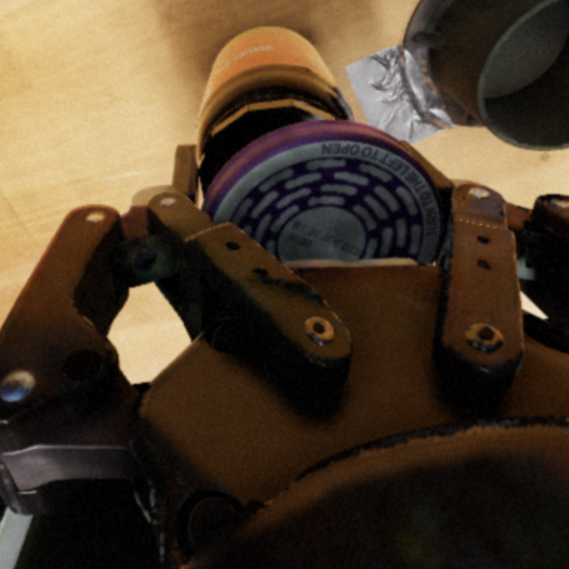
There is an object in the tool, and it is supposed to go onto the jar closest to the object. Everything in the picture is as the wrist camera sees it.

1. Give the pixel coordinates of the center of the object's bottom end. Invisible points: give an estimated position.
x=314, y=228
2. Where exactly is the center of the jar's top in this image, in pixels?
x=278, y=180
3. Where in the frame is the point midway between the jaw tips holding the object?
x=283, y=157
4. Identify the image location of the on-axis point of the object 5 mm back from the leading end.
x=318, y=238
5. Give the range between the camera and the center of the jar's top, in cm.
16.6 cm
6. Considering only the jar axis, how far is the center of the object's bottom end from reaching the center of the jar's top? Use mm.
38.8 mm
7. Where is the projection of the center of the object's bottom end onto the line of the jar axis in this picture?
x=285, y=245
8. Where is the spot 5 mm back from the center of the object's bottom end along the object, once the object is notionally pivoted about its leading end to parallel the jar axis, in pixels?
x=316, y=239
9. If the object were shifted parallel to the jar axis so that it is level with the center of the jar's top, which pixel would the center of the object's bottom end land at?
x=300, y=165
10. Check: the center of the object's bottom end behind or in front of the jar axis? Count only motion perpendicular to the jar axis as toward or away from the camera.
in front
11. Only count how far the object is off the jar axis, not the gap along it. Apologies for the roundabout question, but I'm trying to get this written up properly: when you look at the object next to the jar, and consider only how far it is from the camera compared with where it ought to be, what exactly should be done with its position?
Move it farther from the camera
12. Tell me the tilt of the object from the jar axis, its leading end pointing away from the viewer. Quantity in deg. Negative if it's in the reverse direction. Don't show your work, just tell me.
1
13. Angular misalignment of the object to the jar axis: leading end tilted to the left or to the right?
left
